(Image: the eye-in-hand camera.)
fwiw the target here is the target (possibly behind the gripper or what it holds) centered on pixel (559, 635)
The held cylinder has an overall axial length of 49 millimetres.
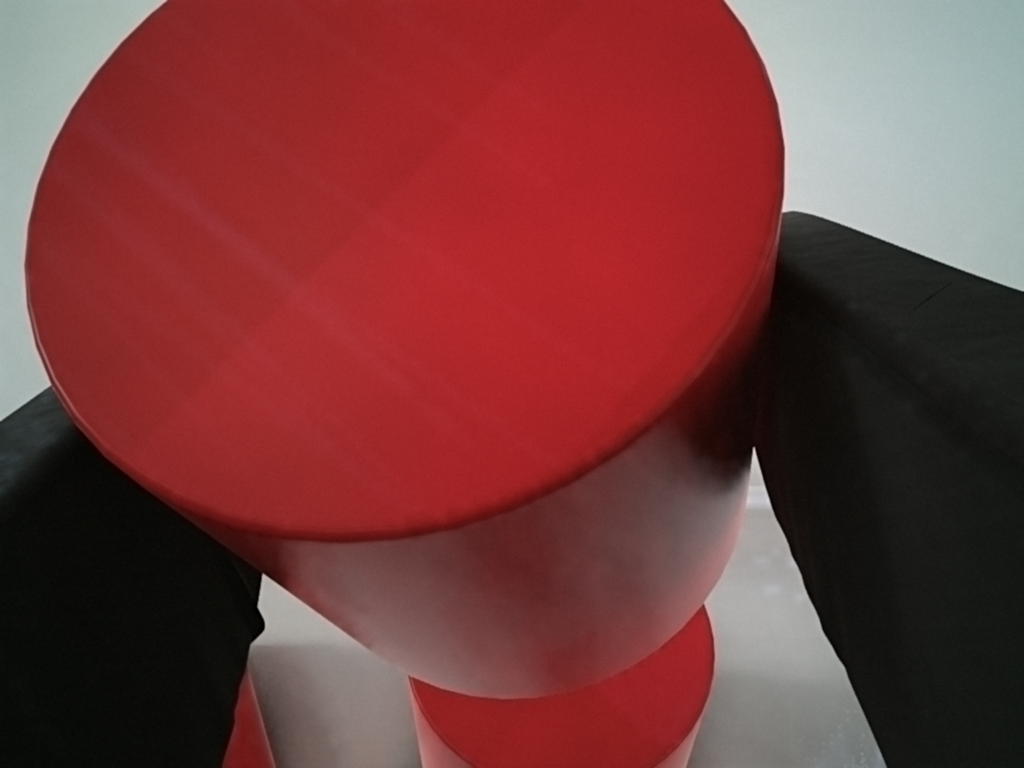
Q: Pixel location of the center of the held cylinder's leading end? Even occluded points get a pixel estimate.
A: [517, 466]

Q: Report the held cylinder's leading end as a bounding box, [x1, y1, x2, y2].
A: [299, 272, 747, 698]

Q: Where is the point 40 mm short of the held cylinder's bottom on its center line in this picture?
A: [422, 248]

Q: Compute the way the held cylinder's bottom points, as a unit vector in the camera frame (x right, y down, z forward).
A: [0.16, 0.43, 0.89]

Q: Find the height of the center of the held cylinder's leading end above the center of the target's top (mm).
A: 55 mm

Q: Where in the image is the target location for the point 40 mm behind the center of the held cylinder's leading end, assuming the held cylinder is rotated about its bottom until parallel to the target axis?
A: [519, 127]

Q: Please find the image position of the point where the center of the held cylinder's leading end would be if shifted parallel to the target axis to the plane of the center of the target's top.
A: [515, 703]

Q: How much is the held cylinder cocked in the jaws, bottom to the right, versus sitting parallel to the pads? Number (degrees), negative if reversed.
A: 1

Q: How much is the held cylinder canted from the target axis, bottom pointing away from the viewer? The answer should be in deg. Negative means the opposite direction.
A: 16

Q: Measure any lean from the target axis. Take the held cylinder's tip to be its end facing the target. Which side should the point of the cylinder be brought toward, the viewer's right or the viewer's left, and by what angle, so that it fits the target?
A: The viewer's left, 8°

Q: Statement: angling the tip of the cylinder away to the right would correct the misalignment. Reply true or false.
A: false

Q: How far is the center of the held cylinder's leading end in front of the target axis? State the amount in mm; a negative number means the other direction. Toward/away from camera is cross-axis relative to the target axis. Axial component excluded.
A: 11

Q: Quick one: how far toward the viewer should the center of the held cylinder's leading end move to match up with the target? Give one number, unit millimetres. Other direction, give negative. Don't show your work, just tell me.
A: -11

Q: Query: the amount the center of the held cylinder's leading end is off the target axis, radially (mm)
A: 12 mm
